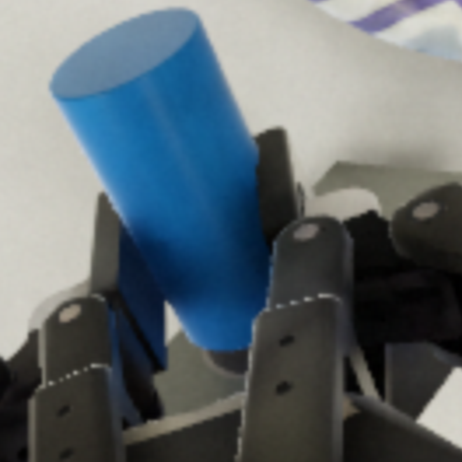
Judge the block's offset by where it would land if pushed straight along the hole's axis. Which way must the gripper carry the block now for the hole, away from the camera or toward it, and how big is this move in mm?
Away from the camera, 4.5 mm.
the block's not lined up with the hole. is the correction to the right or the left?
to the right
